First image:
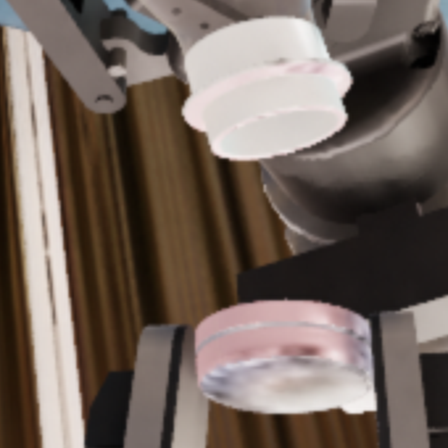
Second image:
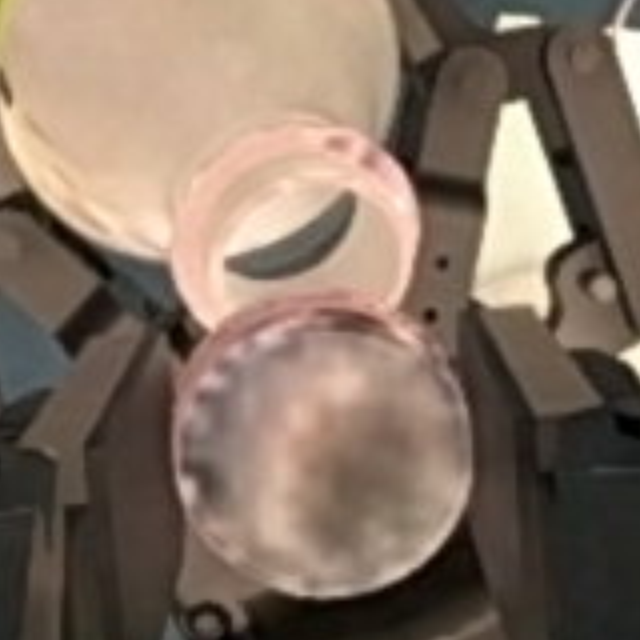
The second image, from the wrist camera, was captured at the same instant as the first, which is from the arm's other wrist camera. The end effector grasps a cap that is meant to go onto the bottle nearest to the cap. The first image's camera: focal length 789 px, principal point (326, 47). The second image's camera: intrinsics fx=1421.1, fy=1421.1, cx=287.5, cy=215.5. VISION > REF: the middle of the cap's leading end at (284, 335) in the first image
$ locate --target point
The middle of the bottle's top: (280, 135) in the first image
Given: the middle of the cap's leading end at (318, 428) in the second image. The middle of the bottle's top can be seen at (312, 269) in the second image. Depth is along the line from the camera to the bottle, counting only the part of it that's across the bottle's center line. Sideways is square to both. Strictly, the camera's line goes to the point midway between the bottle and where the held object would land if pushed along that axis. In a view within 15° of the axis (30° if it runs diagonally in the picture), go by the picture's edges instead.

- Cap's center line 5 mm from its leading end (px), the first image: (284, 366)
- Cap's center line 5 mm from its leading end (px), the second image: (318, 445)
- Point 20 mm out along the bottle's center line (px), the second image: (354, 356)
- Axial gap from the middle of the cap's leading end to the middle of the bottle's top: 33 mm
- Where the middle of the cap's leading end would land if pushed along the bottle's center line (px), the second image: (254, 271)
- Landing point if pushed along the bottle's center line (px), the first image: (241, 143)
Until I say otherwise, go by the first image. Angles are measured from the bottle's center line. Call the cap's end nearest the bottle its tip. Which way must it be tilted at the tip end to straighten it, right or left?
left
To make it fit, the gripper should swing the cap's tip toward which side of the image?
Left
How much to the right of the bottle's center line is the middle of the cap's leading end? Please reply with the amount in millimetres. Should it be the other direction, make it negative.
-7
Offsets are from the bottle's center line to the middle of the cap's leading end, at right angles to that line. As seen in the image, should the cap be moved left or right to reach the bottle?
Right
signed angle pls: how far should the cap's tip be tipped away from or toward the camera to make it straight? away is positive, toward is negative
-16°
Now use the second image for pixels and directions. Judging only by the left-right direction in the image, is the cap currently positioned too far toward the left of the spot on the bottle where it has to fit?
Yes
